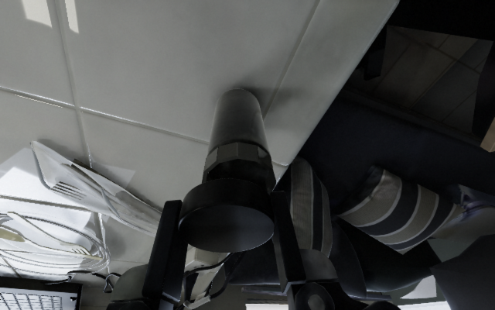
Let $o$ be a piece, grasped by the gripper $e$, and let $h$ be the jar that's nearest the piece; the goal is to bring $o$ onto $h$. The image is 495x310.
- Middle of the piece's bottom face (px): (228, 208)
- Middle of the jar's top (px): (239, 184)
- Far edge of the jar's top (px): (238, 207)
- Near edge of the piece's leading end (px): (227, 177)
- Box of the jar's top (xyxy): [201, 155, 276, 207]
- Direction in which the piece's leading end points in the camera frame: [-0.06, -0.65, 0.76]
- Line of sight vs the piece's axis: 56°
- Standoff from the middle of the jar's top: 9.7 mm
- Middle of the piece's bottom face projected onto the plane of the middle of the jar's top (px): (228, 193)
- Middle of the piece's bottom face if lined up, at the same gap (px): (239, 199)
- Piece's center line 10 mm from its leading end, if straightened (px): (227, 226)
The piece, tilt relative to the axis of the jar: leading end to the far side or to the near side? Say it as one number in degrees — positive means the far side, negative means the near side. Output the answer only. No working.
-1
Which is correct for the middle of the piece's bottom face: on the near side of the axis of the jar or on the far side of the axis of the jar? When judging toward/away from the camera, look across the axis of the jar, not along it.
Far side
